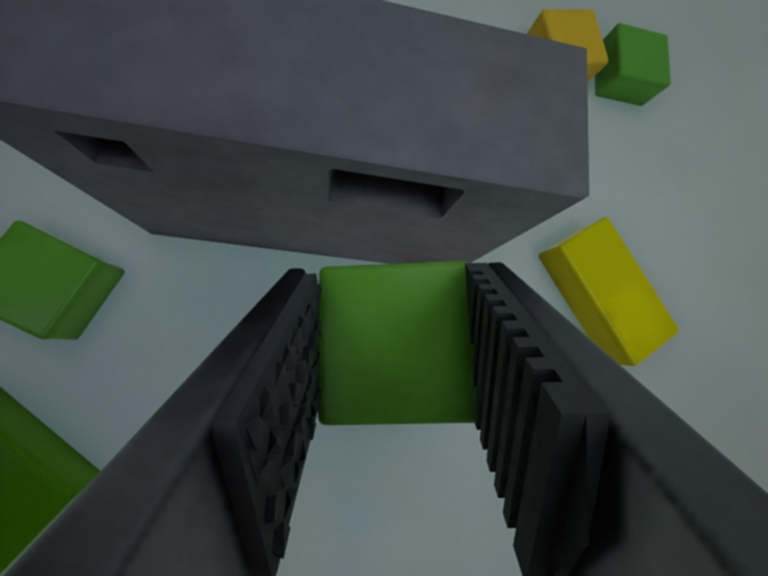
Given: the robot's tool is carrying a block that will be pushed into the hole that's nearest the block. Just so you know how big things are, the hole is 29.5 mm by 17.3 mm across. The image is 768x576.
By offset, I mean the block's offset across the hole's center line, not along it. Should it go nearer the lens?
No

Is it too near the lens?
Yes

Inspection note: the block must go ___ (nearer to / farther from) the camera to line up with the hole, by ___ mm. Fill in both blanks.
Farther from, 5.2 mm

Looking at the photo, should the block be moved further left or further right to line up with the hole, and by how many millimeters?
Further left, 2.1 mm

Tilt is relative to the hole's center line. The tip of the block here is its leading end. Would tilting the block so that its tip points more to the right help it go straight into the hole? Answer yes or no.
yes

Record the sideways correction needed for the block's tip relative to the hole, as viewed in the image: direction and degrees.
Right, 7°
